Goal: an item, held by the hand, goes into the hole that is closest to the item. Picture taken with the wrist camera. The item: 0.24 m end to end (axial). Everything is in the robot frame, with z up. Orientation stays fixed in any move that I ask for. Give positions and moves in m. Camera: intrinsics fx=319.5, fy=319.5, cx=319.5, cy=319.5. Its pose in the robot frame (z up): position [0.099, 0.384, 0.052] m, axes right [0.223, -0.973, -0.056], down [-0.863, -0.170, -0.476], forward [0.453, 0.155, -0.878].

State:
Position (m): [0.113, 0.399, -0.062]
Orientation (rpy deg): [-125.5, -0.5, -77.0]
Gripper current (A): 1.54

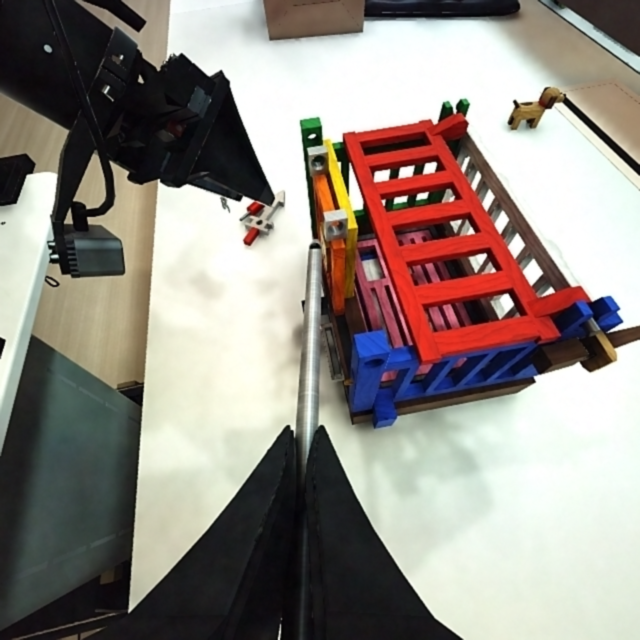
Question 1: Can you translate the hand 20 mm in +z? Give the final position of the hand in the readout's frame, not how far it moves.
[0.113, 0.399, -0.042]
